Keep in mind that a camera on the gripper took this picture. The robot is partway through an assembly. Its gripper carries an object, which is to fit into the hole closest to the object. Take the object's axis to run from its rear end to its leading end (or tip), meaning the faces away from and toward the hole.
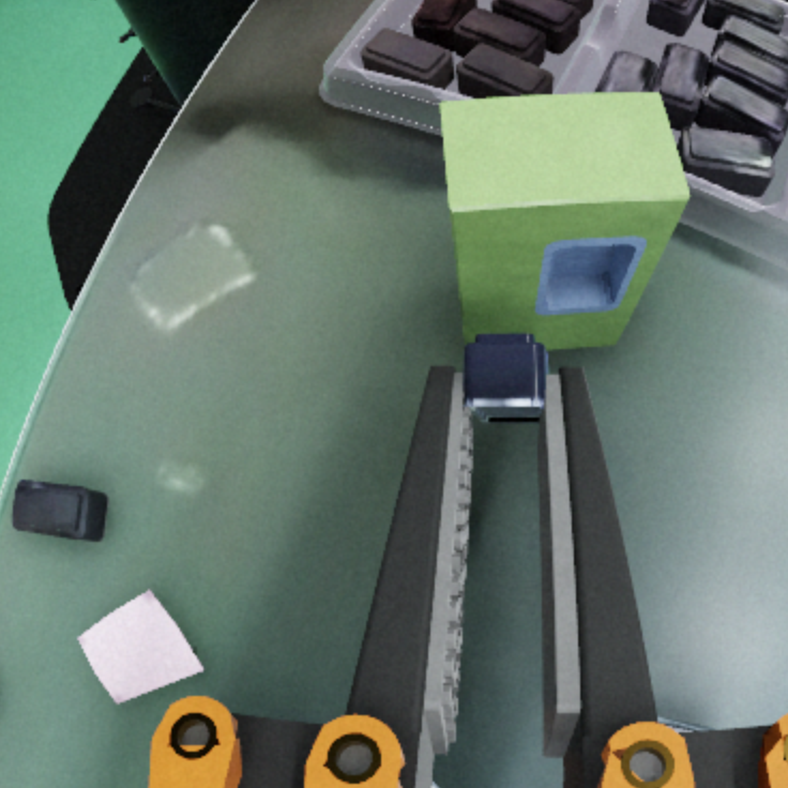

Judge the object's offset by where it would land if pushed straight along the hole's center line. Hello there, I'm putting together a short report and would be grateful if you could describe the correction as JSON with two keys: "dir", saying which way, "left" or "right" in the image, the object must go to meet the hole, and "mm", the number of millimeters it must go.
{"dir": "right", "mm": 17}

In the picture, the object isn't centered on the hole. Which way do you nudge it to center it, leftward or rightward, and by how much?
Rightward, 17 mm

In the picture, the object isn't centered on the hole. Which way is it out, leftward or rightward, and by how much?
Leftward, 17 mm

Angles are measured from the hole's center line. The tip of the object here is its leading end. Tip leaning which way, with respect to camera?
Toward the camera.

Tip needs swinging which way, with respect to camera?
Away from the camera.

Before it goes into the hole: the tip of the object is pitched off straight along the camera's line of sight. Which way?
Toward the lens

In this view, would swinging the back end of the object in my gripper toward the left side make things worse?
Yes

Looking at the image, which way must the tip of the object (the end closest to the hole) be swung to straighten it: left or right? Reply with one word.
left

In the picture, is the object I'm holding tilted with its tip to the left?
No
